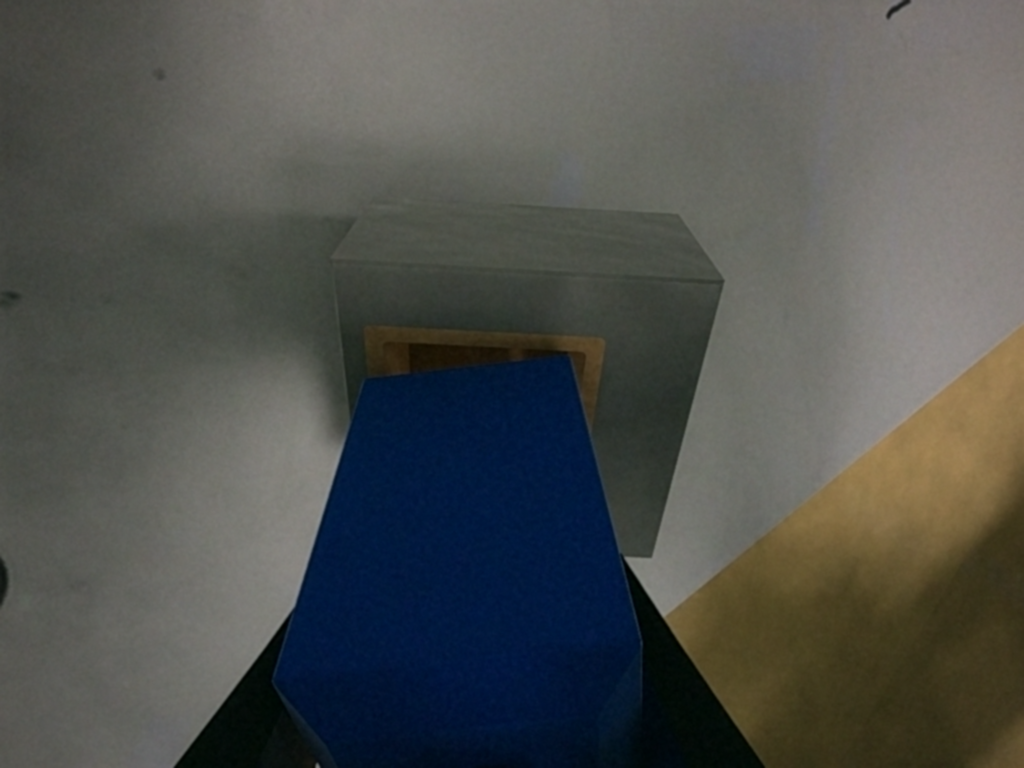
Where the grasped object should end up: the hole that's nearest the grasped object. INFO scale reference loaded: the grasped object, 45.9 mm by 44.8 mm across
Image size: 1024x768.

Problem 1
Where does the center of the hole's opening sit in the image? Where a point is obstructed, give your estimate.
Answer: (482, 426)
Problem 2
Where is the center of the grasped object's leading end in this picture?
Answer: (480, 446)
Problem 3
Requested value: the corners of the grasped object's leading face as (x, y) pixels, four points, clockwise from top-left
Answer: (361, 377), (570, 353), (580, 504), (403, 524)
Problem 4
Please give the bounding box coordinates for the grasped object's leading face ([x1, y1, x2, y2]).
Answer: [361, 353, 580, 524]
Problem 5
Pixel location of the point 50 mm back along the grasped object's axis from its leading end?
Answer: (479, 631)
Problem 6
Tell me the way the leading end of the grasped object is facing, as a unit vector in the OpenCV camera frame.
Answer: [-0.04, -0.54, 0.84]
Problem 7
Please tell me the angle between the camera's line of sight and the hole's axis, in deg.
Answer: 37°
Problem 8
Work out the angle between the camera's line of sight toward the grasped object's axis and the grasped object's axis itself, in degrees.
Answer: 38°
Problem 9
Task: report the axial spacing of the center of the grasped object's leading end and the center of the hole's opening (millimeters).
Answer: 7.9 mm
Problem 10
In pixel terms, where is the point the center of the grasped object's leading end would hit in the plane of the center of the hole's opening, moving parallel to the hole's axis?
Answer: (481, 426)
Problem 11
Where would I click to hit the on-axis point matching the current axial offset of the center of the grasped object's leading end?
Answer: (480, 446)
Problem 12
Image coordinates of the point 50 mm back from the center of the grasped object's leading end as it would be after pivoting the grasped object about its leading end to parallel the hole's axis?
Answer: (463, 632)
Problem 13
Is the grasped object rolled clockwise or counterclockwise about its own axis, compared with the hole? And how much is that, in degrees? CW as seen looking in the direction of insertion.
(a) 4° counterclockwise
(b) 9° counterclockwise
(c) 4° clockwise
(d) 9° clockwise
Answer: b
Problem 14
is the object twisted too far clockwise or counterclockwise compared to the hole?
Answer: counterclockwise
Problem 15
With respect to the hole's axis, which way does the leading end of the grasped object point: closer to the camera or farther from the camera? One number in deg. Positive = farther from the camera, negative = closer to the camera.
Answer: 1
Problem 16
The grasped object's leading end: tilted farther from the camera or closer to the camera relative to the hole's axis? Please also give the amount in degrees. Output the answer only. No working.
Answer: Farther, 1°
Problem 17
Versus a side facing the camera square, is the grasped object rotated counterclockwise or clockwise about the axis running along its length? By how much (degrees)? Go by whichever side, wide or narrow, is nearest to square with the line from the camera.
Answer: Counterclockwise, 8°
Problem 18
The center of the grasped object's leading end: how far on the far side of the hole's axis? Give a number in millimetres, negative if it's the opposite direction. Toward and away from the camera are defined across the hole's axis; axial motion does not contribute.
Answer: -0.1
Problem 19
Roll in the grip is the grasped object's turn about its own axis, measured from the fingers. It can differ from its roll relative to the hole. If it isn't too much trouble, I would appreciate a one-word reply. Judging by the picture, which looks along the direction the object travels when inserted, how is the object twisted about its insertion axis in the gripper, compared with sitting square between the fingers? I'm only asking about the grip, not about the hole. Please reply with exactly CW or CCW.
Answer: CCW
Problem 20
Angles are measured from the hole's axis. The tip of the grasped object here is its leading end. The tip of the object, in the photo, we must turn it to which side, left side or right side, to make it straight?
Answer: right
